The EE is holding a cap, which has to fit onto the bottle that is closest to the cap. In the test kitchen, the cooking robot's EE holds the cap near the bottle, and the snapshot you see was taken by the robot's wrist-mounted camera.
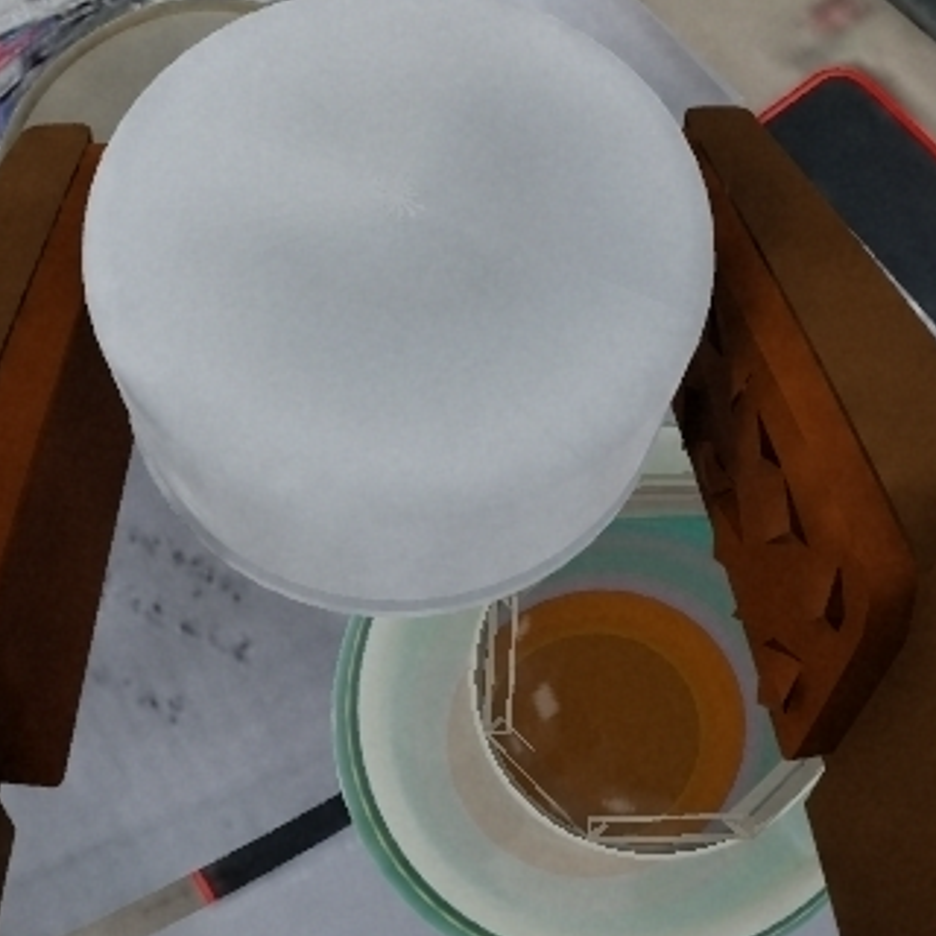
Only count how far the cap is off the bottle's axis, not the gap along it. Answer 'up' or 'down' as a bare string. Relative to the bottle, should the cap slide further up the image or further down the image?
down
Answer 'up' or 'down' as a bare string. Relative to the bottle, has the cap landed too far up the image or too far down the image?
up
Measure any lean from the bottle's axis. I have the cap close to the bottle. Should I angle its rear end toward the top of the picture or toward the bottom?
Bottom
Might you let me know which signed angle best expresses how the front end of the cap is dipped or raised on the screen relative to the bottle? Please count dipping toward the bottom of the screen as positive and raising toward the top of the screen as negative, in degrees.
+4°
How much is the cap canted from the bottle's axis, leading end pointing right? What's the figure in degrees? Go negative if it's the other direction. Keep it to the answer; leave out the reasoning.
-9
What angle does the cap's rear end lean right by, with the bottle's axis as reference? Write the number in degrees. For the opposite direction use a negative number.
9
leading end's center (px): [396, 357]
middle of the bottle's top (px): [678, 654]
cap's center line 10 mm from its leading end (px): [398, 267]
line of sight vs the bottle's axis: 8°
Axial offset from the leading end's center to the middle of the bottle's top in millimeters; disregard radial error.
Unclear from nearly end-on: about 6 to 17 mm. A side view would settle it.
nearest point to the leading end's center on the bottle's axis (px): [700, 632]
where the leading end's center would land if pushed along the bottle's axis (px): [421, 419]
